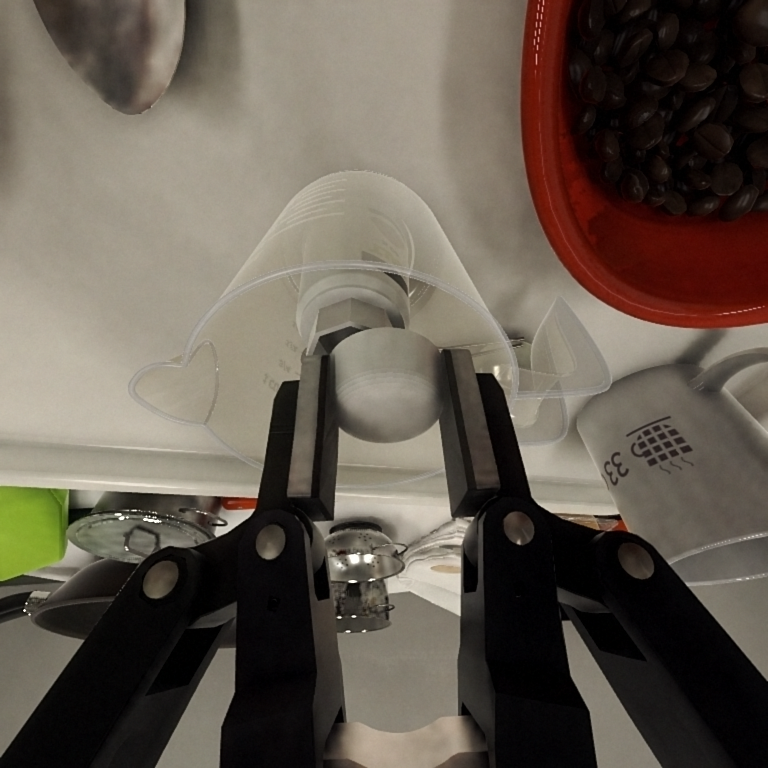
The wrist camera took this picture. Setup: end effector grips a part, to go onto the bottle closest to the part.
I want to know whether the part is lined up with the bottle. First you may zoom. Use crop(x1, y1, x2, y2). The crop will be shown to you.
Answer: crop(240, 250, 500, 510)
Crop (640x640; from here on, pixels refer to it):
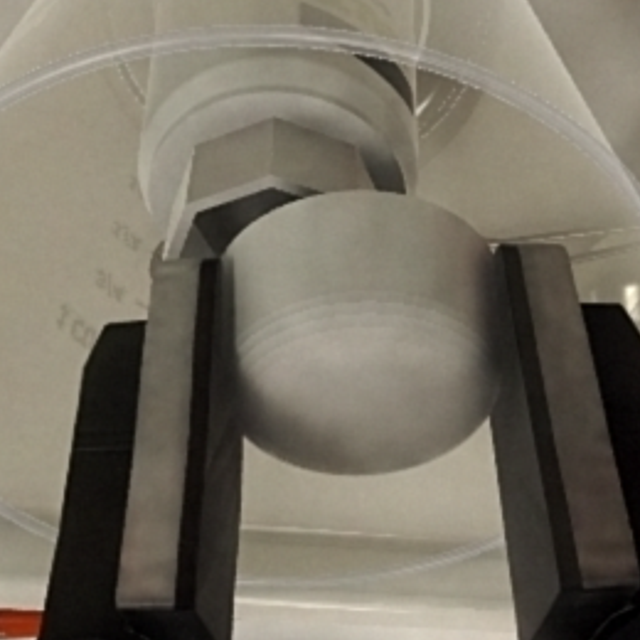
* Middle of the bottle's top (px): (275,269)
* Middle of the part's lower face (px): (356,299)
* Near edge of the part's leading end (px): (362,190)
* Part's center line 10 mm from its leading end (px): (360,370)
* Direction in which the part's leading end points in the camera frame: [-0.04, -0.77, 0.64]
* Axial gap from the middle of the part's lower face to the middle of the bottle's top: 5.1 mm
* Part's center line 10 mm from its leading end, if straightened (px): (359,366)
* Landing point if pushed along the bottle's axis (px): (355,269)

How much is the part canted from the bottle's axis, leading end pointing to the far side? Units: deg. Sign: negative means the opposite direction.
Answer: -4

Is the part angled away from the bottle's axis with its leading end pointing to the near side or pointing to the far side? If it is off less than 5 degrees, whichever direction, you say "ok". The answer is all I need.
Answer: ok
